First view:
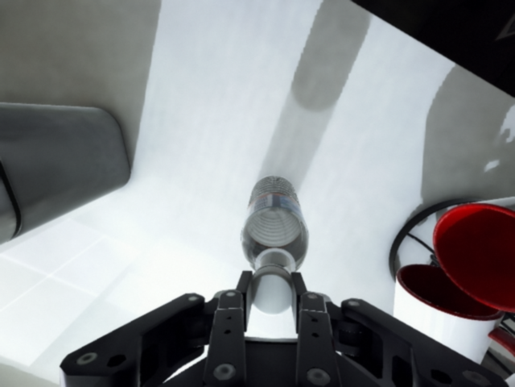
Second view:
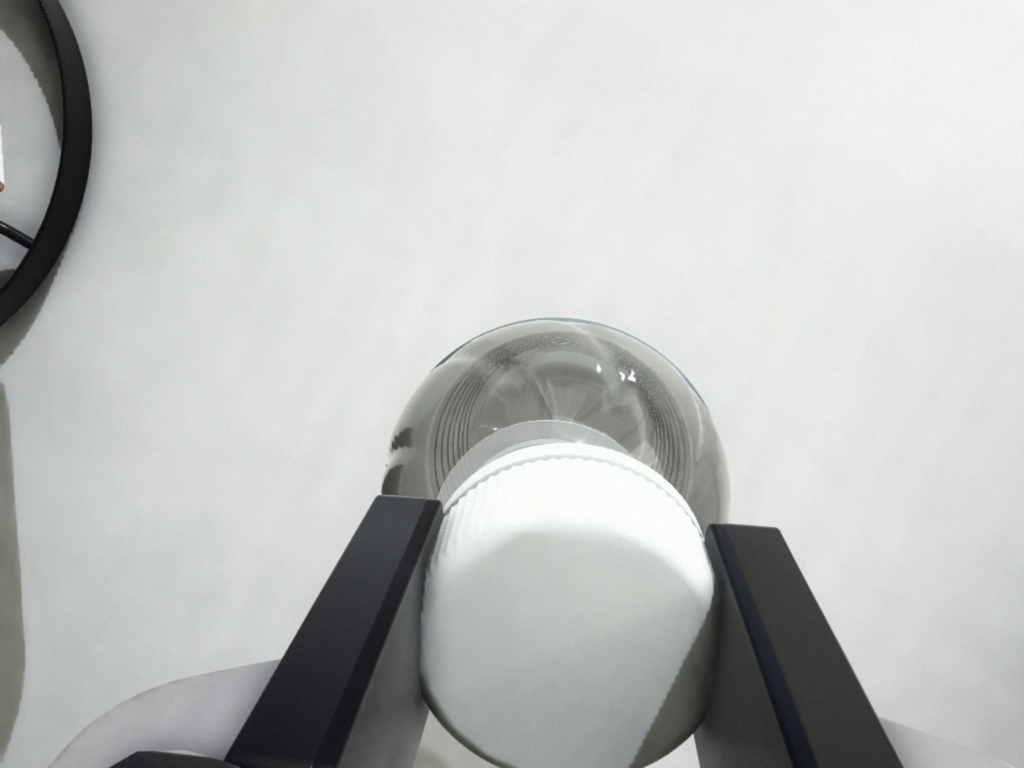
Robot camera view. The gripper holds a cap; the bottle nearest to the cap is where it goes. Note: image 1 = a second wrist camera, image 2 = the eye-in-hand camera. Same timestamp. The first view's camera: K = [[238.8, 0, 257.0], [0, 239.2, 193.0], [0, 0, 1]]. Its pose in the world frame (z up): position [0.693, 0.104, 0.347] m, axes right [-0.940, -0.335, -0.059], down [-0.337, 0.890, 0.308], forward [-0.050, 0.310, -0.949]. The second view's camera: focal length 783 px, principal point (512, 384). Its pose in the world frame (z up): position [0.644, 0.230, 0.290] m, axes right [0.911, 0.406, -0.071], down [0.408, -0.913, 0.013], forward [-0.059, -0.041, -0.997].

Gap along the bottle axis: 20.5 mm
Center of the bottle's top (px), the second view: (547, 538)
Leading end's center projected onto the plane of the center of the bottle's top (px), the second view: (566, 535)
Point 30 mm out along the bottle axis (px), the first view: (275, 293)
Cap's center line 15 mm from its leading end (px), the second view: (567, 658)
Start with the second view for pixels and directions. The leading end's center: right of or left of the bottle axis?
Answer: Right
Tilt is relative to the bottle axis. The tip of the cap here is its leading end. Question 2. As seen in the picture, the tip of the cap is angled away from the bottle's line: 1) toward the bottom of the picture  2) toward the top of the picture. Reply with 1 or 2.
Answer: 2
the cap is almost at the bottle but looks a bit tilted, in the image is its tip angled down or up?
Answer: its tip is angled up.
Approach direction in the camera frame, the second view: [0.07, -0.01, 1.00]
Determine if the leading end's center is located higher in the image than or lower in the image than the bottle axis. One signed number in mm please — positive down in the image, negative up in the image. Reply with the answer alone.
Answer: -0.6
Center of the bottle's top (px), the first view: (275, 266)
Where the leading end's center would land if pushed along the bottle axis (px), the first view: (272, 267)
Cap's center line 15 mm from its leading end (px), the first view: (271, 294)
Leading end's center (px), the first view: (271, 284)
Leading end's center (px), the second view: (565, 573)
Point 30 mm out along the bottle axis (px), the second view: (539, 604)
